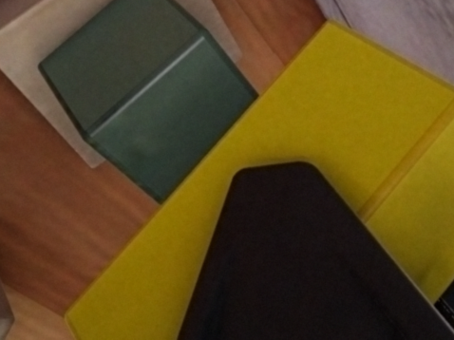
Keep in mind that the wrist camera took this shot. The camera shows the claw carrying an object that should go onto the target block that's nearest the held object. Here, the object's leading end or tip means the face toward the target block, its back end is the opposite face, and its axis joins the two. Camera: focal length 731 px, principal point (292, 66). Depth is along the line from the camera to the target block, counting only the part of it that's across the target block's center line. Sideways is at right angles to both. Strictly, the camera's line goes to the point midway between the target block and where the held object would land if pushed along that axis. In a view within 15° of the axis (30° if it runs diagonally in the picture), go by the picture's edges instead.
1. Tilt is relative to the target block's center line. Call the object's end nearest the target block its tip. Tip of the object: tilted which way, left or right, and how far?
4° to the left
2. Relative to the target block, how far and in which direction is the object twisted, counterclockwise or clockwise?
It's twisted 4° counterclockwise.
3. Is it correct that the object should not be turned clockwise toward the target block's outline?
No
